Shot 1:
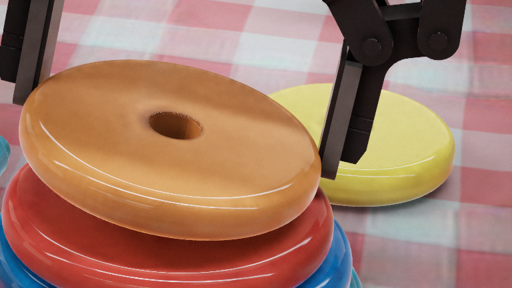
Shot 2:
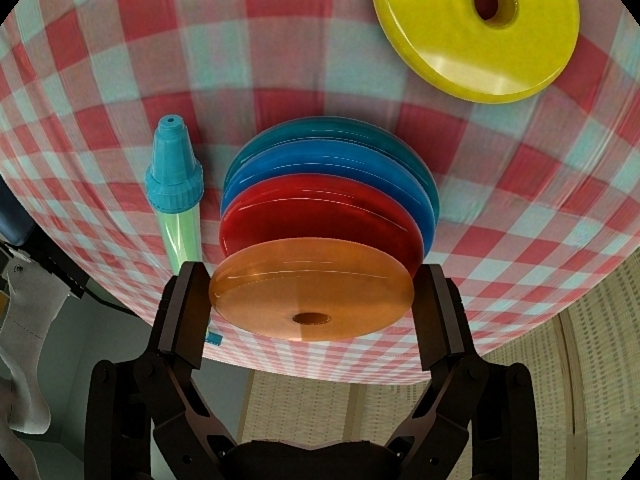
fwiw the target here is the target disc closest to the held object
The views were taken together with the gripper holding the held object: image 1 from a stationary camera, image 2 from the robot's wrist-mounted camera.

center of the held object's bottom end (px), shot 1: (167, 164)
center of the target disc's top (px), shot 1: (169, 195)
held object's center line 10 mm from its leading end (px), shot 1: (173, 134)
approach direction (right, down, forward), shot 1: [-0.08, 0.89, 0.46]
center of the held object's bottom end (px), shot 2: (311, 291)
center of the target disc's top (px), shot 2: (317, 270)
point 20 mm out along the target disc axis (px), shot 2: (311, 309)
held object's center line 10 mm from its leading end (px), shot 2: (311, 312)
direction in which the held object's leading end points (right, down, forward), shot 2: [-0.01, -0.81, 0.59]
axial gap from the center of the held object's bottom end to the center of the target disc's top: 1.1 cm
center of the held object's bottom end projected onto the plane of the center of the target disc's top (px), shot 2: (314, 271)
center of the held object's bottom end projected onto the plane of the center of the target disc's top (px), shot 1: (165, 196)

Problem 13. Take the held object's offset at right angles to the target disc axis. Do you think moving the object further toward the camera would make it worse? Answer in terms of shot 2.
No

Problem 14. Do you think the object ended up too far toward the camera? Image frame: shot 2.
No

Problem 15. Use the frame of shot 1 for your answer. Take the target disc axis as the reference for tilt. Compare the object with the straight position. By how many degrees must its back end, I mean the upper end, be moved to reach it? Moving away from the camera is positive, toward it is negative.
+1.5°

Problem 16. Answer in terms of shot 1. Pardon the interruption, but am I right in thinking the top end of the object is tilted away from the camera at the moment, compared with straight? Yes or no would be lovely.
No
